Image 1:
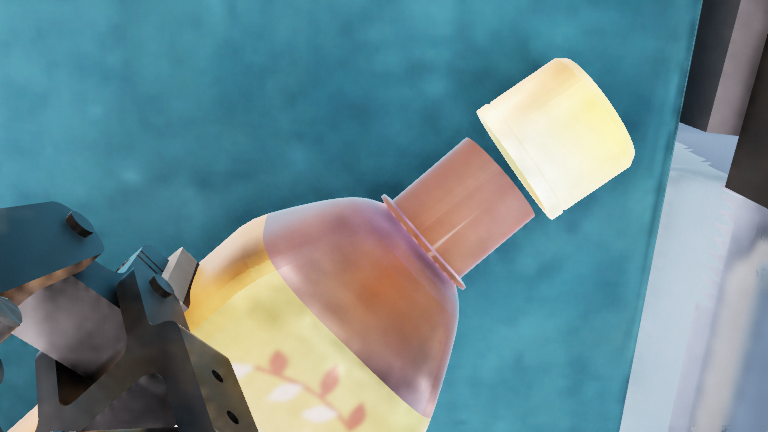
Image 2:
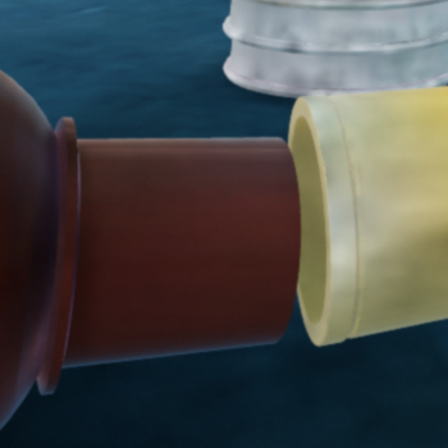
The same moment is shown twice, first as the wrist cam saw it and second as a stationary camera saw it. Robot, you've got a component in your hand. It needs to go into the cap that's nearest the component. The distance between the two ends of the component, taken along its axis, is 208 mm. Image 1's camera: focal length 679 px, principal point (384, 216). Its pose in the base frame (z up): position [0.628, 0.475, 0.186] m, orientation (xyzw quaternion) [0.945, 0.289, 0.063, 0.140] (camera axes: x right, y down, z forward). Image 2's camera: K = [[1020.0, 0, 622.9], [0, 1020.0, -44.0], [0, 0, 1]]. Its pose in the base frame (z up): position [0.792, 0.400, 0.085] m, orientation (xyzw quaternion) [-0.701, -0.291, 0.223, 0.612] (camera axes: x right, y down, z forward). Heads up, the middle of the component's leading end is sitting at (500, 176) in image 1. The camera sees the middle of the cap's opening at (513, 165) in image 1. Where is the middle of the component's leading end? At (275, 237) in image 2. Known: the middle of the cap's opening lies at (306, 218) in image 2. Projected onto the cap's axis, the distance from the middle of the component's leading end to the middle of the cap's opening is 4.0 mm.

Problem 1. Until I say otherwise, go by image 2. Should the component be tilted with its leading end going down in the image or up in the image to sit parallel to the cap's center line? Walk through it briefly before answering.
Leading end at (275, 237)
20 mm back along its center line: (97, 250)
If it were straight, that would be at (96, 265)
The difference has a component of 14.0 px up in the image
At about 8.88 px/mm, that's 14.0 / 8.88 = 1.6 mm
Its tail end leans asin(1.6 / 20) = 5° that way, so its leading end points down in the image
Answer: Up

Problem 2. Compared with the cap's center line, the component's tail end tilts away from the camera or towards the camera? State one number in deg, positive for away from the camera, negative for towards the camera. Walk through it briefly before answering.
If it were straight, the component would be seen about 83° from end-on
It's seen about 75° from end-on
Its tail end leans 83 - 75 = 8° towards the camera, so its leading end points away from the camera
Answer: -8

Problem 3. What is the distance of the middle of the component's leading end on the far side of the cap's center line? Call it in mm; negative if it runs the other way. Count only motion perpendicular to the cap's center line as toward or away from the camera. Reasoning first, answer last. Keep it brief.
Image 2: leading end at (275, 237), cap at (306, 218)
Image 1: leading end at (500, 176), cap at (513, 165)
Let g be the gap along the axis, d the offset away from image 2's camera, and s the offset downward in image 2
s ≈ 1.8 mm
In image 2 it looks 3.9 mm out along the axis: 0.99 g + 0.16 d = 3.9
In image 1 it looks 0.4 mm across the axis (down is positive): -1.0 d + 0.09 s = 0.4
Solving: g = 4.0 mm, d = -0.2 mm
Answer: -0.2
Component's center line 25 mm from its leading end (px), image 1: (421, 244)
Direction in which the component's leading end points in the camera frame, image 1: [0.75, -0.66, -0.05]
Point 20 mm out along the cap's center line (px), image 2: (133, 243)
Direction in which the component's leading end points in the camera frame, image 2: [0.84, 0.08, 0.54]
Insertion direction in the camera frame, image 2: [0.89, -0.03, 0.45]
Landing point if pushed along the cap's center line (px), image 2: (308, 232)
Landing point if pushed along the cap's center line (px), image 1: (514, 166)

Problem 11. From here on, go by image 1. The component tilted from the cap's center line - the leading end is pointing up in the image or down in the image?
Up

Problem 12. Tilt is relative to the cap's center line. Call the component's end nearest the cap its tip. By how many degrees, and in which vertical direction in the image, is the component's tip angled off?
7° up
